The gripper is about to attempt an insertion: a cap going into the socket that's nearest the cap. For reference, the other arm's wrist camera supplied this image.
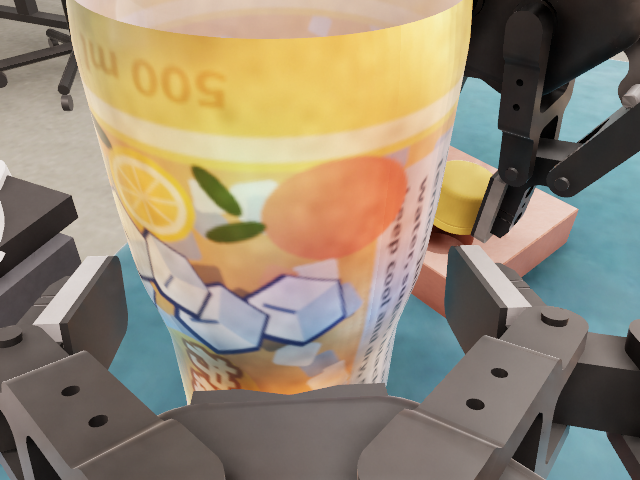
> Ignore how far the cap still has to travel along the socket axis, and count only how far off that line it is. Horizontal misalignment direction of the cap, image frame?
right
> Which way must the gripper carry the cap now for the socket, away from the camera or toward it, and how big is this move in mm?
Away from the camera, 2.5 mm.
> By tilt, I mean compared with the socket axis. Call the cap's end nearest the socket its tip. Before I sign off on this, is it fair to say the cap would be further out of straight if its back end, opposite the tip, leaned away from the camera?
No
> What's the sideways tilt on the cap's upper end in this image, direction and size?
Right, 6°
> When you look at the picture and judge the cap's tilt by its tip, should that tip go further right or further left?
The tip should go further right.
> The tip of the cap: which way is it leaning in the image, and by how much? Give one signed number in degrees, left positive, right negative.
6°
